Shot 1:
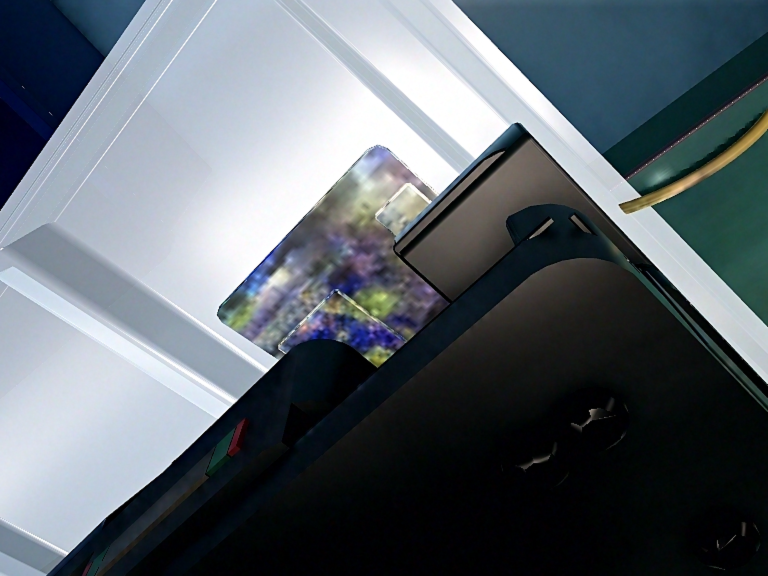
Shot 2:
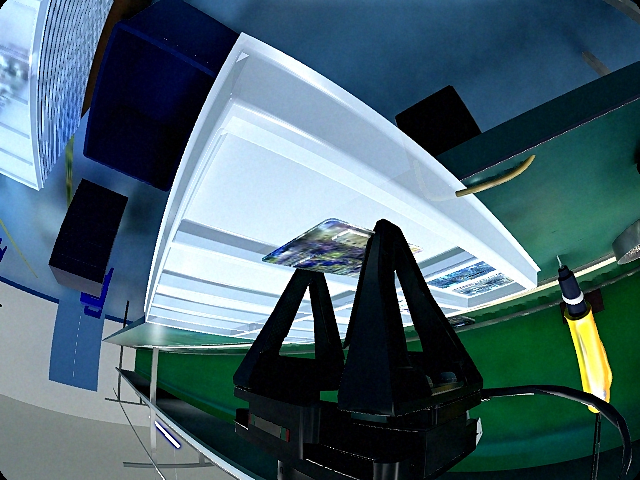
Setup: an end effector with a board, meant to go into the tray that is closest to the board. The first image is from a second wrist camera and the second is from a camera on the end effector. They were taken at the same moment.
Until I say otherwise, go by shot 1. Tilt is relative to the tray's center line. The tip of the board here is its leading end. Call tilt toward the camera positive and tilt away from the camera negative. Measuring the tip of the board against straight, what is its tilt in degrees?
+5°
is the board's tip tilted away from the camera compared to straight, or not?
no
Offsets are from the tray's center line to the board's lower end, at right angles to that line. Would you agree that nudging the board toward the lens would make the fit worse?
Yes
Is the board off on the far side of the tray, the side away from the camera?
No
